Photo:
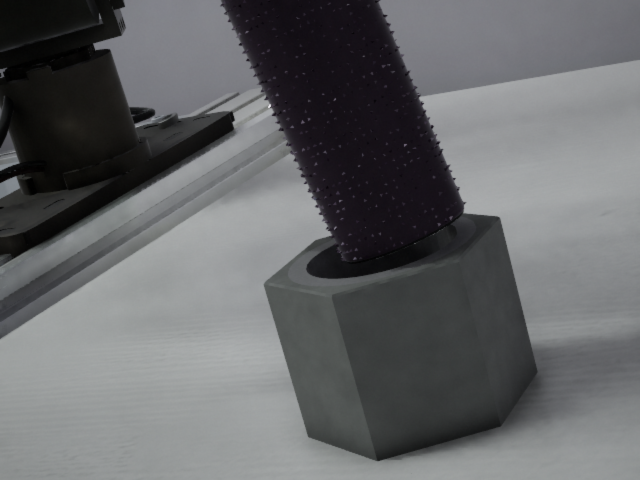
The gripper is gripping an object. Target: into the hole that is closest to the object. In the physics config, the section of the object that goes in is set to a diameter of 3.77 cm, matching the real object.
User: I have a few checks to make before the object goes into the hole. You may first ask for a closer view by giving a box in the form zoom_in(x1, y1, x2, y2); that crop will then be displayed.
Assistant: zoom_in(240, 0, 620, 380)
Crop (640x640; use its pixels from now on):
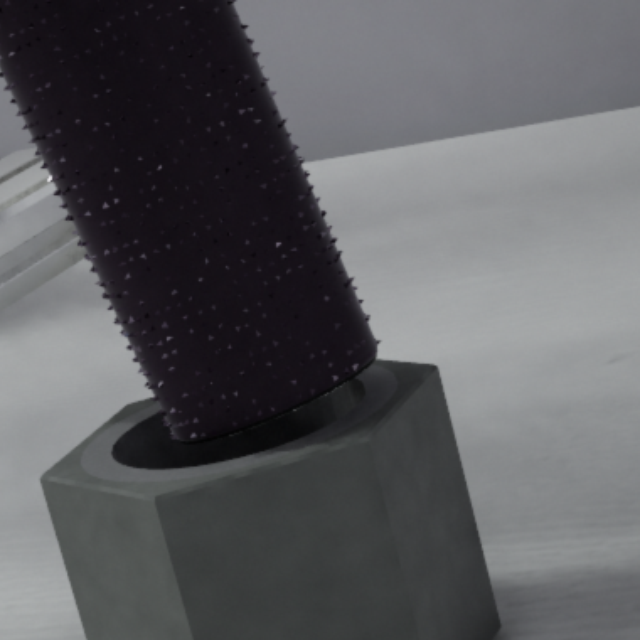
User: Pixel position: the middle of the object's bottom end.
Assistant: [278, 398]
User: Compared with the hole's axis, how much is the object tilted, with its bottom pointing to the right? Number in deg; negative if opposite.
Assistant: +9
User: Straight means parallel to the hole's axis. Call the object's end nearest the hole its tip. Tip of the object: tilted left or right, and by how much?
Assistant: Right by 9°
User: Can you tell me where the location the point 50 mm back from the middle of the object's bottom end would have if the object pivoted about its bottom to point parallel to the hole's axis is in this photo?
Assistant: [198, 91]
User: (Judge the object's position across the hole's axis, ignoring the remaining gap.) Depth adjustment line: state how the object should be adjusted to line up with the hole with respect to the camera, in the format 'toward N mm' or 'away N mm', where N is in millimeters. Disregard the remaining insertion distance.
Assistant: away 5.9 mm
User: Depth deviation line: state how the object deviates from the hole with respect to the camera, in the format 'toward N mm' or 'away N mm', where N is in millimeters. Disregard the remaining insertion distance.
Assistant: toward 5.9 mm
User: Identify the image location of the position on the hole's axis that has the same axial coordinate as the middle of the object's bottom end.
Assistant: [232, 400]
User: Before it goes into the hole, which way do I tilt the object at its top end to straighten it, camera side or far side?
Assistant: Camera side
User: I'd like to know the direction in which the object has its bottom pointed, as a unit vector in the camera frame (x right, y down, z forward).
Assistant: [0.41, 0.90, 0.14]
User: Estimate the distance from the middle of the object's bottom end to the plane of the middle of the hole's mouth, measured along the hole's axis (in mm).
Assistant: 3.3 mm
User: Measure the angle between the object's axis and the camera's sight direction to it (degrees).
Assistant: 81°
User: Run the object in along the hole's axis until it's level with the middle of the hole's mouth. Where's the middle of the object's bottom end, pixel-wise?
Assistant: [283, 417]
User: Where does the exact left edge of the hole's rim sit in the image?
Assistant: [111, 452]
